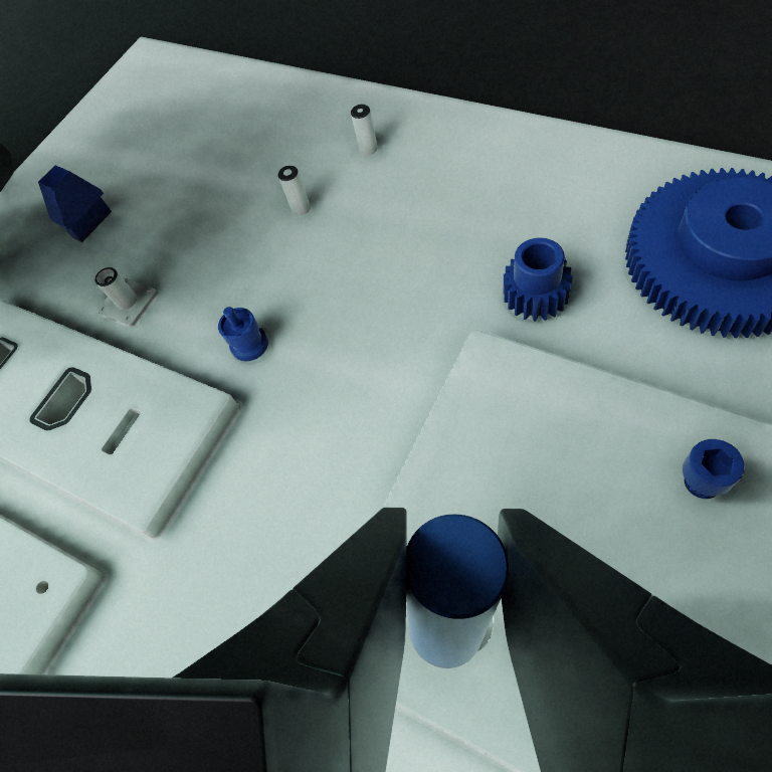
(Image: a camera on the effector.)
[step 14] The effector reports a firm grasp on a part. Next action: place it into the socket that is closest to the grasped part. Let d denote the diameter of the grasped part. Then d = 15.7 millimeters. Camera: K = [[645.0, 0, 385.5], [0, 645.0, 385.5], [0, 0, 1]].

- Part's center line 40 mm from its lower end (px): [453, 579]

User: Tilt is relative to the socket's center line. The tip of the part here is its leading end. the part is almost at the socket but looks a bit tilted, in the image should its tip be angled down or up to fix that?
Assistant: its tip should be angled up.

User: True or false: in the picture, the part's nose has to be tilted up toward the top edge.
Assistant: True
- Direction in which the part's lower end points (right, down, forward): [0.05, 0.52, 0.85]

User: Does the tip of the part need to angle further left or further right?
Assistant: Further right

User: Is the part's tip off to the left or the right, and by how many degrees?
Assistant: The left, 6.1°

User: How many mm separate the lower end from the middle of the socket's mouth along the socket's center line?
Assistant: Unclear from nearly end-on: roughly 14 to 32 mm. A side view would settle it.
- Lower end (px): [445, 629]

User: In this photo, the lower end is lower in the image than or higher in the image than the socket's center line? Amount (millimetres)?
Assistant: Lower, 5.5 mm

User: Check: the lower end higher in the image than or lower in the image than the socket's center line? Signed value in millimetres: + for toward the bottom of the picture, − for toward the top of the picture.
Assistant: 5.5
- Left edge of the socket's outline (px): [425, 620]

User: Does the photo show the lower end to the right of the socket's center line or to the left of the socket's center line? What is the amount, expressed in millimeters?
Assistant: Left, 1.9 mm

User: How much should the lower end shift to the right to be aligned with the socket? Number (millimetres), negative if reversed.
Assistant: 1.9
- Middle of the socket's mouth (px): [459, 619]
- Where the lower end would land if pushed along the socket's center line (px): [452, 643]
